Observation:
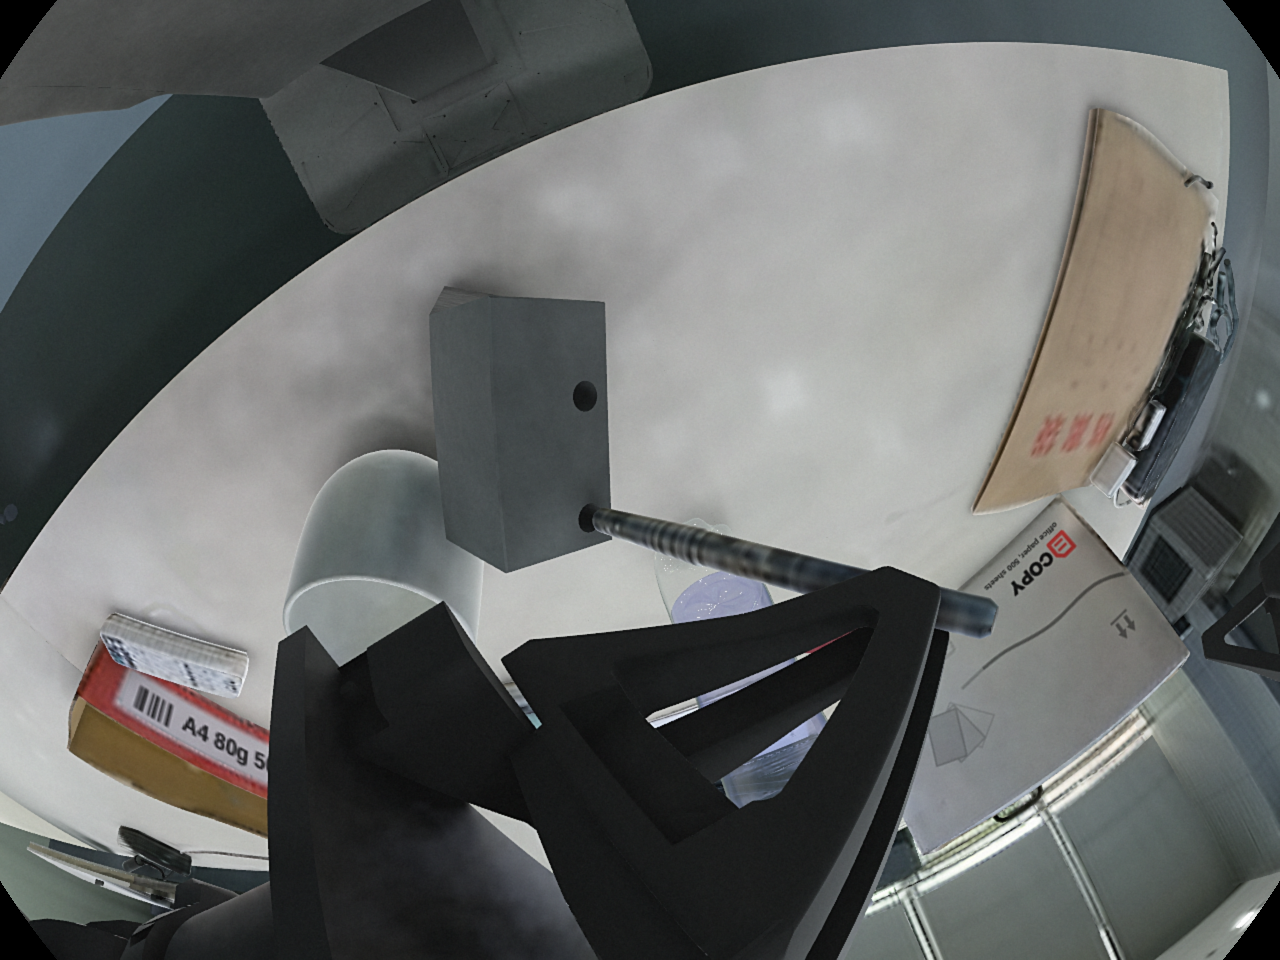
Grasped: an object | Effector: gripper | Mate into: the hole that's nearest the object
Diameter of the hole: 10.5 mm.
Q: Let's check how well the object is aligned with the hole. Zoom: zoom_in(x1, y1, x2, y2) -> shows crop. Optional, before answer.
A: zoom_in(560, 440, 690, 570)
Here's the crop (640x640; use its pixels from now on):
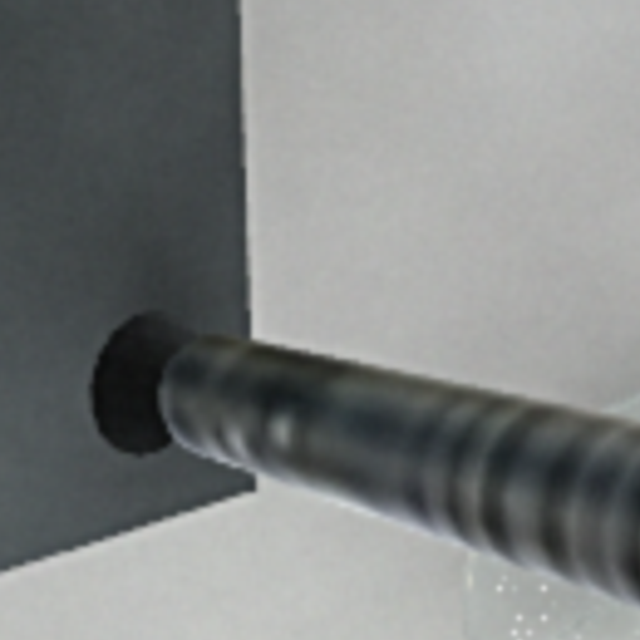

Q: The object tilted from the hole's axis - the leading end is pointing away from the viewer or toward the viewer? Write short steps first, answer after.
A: Leading end at [198, 389]
30 mm back along its center line: [488, 470]
If it were straight, that would be at [513, 483]
The difference has a component of 26.3 px toward the viewer
At about 10.46 px/mm, that's 26.3 / 10.46 = 2.5 mm
Its tail end leans asin(2.5 / 30) = 5° that way, so its leading end points away from the viewer
Final answer: Away

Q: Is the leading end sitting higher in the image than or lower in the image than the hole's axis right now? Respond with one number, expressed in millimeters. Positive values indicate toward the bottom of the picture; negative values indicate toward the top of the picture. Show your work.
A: Leading end at [198, 389], hole at [148, 383]
Gap along the axis ≈ 5.2 mm
Pushed straight in, it lands at [151, 375]
Its miss has a component of 8.7 px toward the top of the picture
Scale that way ≈ 13.94 px/mm
Offset = 8.7 / 13.94 = 0.6 mm
Final answer: -0.6

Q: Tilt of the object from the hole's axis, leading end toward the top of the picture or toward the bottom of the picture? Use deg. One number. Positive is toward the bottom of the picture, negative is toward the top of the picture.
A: 1
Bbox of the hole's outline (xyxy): [90, 309, 204, 456]
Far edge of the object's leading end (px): [243, 403]
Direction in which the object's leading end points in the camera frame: [-0.65, -0.11, 0.75]
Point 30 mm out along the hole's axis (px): [449, 475]
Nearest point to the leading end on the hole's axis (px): [195, 397]
